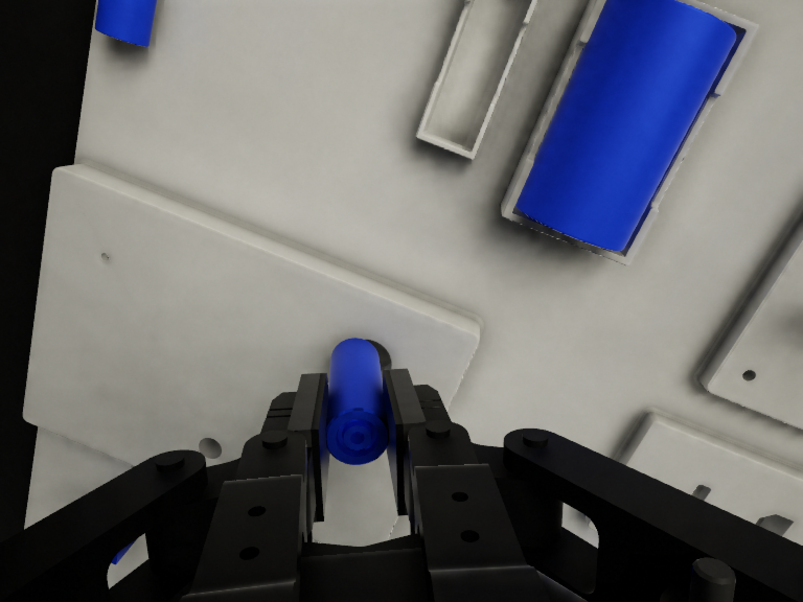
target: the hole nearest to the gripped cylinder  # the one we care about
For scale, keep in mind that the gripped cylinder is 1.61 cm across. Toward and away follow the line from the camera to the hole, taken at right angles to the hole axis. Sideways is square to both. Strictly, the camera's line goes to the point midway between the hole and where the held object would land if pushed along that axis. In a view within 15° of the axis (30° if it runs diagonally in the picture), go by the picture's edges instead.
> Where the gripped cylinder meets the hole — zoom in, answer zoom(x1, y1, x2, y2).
zoom(260, 260, 440, 440)
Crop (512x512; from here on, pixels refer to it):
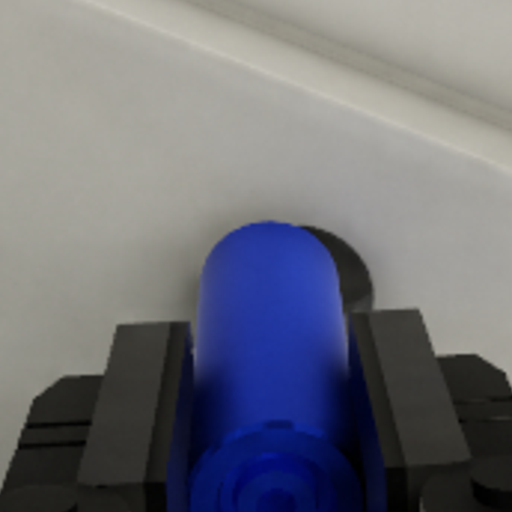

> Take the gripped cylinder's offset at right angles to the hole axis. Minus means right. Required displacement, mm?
-3.9 mm

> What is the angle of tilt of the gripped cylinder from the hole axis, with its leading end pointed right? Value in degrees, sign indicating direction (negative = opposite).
-12

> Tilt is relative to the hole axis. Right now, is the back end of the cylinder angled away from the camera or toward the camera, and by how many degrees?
Toward the camera, 8 degrees

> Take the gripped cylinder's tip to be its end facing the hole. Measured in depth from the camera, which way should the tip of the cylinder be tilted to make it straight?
Toward the camera

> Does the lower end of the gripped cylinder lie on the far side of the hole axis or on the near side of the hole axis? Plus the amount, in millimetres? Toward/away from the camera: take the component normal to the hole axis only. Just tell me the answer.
near side, 0.5 mm

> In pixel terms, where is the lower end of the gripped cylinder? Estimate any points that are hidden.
[269, 284]

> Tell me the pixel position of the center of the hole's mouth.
[302, 292]

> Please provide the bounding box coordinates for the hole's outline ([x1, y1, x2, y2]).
[234, 226, 372, 355]

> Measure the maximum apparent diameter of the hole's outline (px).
142 px

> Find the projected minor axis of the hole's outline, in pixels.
124 px

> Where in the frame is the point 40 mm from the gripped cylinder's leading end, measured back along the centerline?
[274, 454]

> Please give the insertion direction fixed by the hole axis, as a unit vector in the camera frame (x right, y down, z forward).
[0.15, -0.33, 0.93]

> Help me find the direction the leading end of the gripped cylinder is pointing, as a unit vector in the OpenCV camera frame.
[-0.09, -0.29, 0.95]

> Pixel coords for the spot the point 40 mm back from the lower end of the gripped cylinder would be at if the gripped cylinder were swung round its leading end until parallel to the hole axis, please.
[170, 466]

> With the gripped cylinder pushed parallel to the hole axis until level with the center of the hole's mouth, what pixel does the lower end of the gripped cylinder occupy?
[274, 273]
